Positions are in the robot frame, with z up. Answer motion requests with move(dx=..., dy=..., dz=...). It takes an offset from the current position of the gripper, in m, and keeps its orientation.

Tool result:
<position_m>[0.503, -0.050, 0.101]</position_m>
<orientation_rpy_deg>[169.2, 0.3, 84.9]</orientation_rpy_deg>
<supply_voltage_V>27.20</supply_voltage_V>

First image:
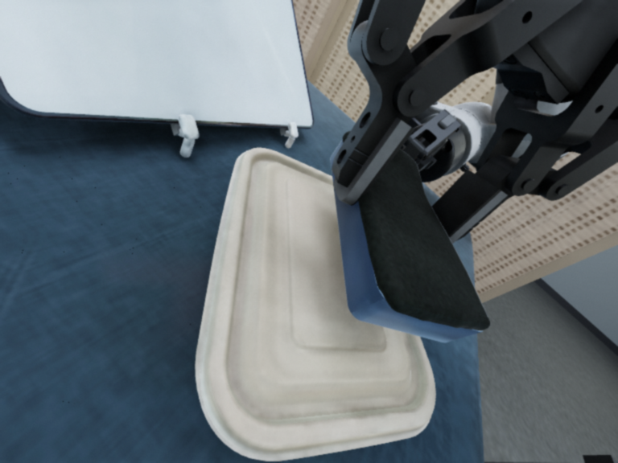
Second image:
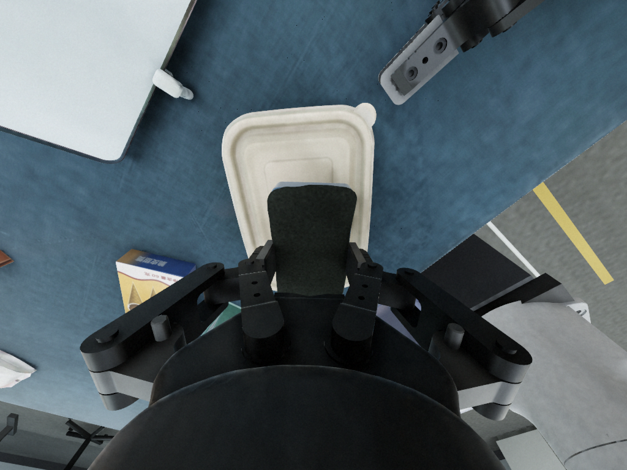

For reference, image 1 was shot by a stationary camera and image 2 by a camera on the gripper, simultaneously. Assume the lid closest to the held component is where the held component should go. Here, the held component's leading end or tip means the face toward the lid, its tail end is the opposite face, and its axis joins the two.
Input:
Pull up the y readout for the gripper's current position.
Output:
-0.050 m
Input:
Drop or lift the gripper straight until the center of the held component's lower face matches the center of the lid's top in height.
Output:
move(dx=0.000, dy=0.000, dz=-0.031)
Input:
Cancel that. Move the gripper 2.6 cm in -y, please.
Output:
move(dx=0.000, dy=-0.026, dz=0.000)
